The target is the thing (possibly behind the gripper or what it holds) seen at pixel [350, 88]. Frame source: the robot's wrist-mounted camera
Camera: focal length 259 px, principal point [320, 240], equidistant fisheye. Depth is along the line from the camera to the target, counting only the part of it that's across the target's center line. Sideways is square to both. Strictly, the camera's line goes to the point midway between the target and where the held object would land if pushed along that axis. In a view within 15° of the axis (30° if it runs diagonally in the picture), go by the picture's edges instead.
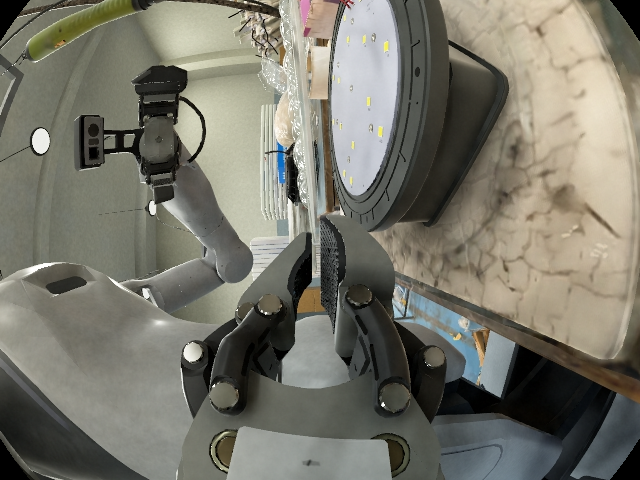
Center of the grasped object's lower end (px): [302, 98]
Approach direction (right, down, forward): [0.99, -0.06, 0.13]
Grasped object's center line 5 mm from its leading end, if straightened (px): [294, 98]
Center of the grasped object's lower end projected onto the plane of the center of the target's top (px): [350, 100]
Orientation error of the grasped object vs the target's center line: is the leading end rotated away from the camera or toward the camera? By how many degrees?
3° toward
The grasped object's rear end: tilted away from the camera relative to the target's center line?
Yes
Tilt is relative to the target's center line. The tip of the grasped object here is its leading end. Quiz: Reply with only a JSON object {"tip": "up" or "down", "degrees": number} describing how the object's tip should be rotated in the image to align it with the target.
{"tip": "down", "degrees": 6}
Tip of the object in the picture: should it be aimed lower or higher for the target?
lower
